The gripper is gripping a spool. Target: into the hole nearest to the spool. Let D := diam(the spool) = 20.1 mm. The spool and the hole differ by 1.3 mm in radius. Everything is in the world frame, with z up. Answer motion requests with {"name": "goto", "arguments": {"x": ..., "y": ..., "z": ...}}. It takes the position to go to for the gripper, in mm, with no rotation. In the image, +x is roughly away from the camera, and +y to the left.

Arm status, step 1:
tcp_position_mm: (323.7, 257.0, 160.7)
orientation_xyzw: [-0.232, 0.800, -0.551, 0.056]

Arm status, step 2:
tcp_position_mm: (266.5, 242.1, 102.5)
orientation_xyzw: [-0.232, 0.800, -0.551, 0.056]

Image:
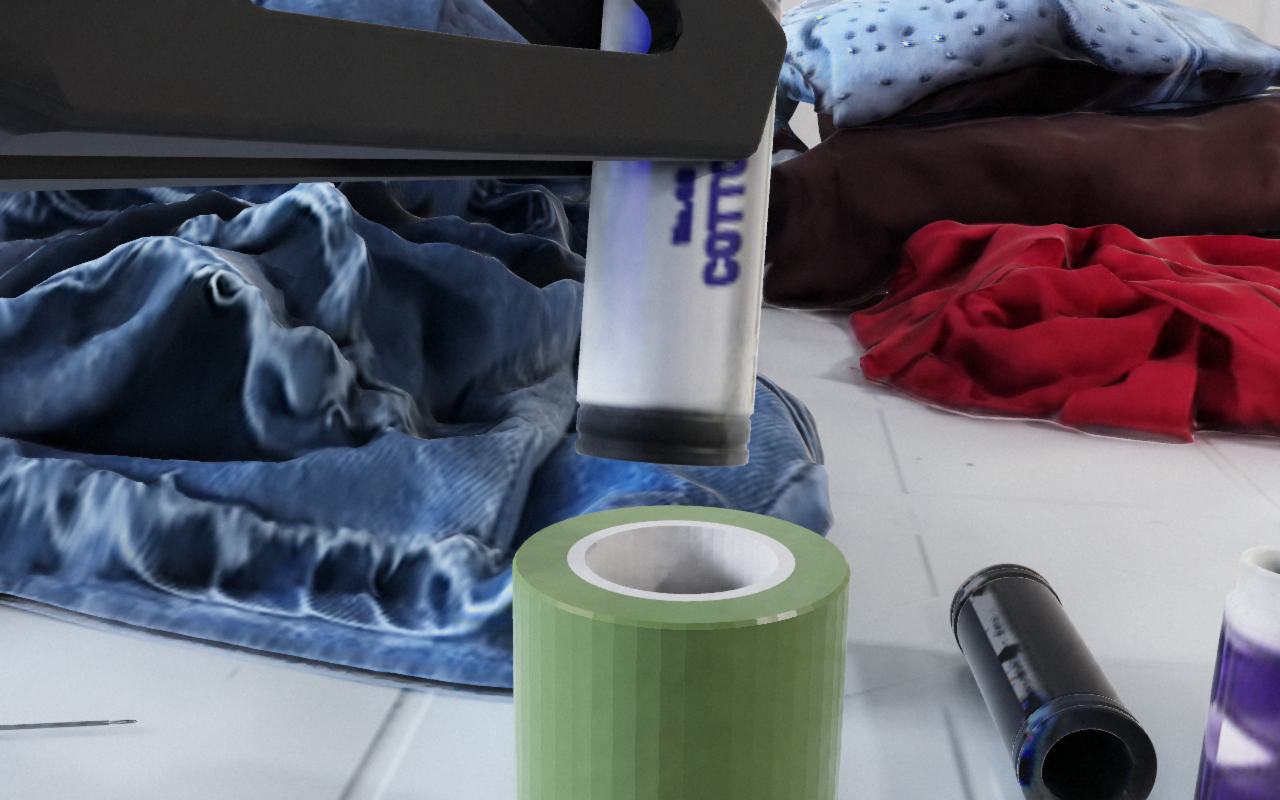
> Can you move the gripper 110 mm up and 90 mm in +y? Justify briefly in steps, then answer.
Now at (266.5, 242.1, 102.5)
Move by (0.0, 90.0, 110.0)
x: 266.5 + 0.0 = 266.5
y: 242.1 + 90.0 = 332.1
z: 102.5 + 110.0 = 212.5
So: {"name": "goto", "arguments": {"x": 266.5, "y": 332.1, "z": 212.5}}
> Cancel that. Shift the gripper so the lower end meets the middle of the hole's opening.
{"name": "goto", "arguments": {"x": 269.1, "y": 239.3, "z": 89.5}}
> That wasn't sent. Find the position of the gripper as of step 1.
(323.7, 257.0, 160.7)
